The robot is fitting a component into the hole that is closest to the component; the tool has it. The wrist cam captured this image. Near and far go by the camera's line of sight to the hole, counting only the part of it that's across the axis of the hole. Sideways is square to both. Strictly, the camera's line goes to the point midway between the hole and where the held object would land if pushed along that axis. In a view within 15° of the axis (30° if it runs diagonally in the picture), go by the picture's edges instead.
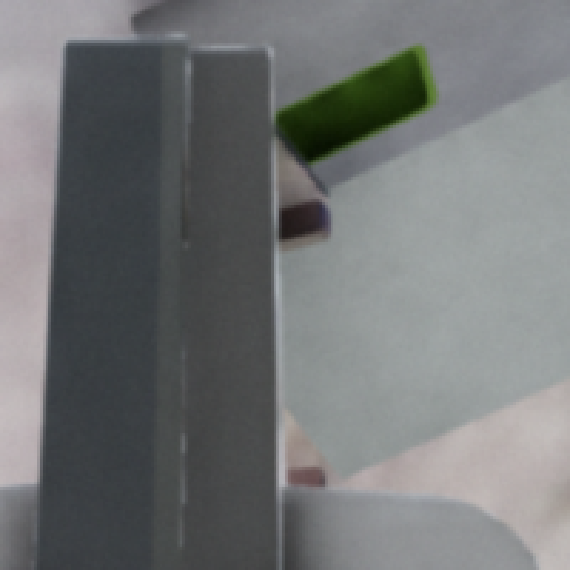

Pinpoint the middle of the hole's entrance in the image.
(351, 110)
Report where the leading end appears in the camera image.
(269, 231)
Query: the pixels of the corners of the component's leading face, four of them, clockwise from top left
(208, 222), (332, 190), (333, 240), (208, 271)
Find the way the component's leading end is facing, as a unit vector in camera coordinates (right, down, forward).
[0.41, 0.52, 0.75]
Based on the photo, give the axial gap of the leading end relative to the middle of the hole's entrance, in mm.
2
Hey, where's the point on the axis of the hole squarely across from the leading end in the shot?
(338, 91)
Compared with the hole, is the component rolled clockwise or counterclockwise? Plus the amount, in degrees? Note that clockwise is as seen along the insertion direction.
12.8° clockwise
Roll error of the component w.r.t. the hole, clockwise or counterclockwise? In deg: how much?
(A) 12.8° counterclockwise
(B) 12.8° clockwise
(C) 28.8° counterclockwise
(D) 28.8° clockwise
B
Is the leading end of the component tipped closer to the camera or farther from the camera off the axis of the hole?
farther
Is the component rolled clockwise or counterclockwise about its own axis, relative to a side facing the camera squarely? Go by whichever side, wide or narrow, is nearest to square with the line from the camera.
clockwise
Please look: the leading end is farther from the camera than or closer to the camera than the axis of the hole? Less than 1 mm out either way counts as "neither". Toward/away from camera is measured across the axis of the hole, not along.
closer
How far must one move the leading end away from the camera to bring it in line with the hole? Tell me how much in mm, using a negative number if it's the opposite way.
+7
